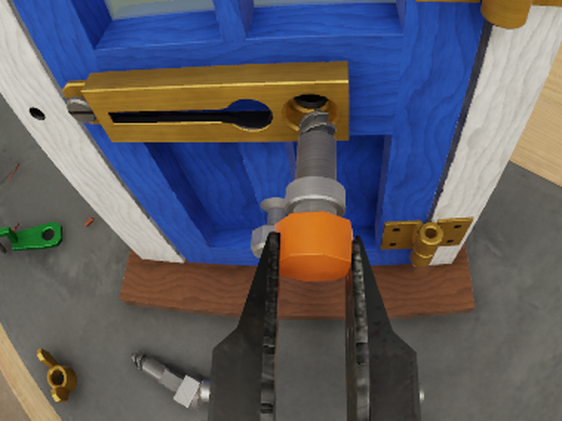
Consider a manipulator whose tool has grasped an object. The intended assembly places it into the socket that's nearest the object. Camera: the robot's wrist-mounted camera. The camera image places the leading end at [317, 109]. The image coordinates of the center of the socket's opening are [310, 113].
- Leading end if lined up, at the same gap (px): [310, 114]
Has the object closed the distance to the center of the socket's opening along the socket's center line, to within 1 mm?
Yes
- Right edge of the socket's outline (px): [337, 114]
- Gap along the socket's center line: 0.4 mm
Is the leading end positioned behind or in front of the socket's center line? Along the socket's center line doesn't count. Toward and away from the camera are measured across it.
In front
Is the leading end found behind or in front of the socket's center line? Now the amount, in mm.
In front, 2.5 mm
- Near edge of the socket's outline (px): [310, 95]
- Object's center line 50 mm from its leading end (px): [314, 251]
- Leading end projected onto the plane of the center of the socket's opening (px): [317, 108]
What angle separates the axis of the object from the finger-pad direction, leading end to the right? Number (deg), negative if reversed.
1
